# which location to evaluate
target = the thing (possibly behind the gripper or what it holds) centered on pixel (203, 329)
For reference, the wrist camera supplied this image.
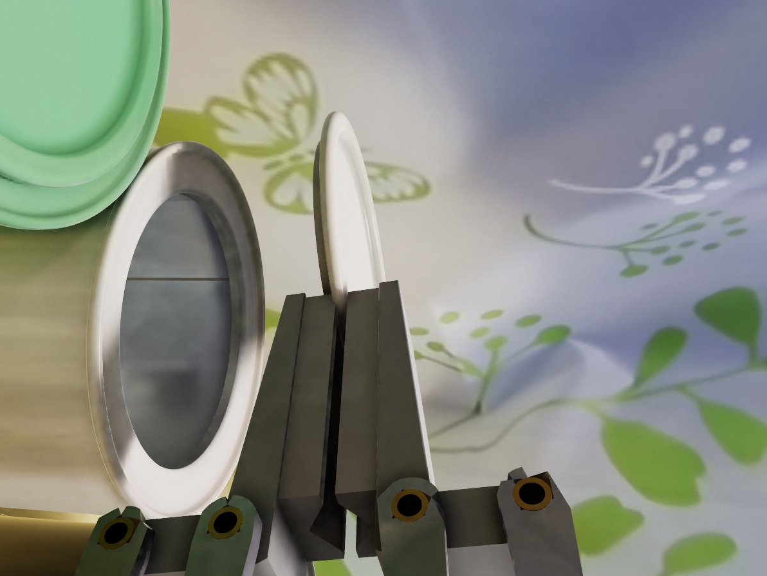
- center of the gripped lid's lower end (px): (344, 264)
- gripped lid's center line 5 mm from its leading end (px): (361, 262)
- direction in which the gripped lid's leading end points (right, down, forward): [-0.98, 0.14, 0.14]
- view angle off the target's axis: 66 deg
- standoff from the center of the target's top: 36 mm
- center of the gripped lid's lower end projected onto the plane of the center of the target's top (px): (228, 264)
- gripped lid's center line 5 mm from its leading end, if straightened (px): (361, 265)
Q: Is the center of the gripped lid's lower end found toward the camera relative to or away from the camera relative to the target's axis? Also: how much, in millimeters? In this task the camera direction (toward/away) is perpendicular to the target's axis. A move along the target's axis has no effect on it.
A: away, 17 mm
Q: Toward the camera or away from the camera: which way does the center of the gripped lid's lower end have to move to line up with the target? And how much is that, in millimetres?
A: toward, 17 mm
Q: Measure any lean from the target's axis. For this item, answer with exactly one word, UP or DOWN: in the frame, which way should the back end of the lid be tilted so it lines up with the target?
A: DOWN
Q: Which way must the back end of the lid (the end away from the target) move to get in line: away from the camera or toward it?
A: Toward it
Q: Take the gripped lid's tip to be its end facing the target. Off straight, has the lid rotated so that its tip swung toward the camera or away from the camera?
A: Toward the camera
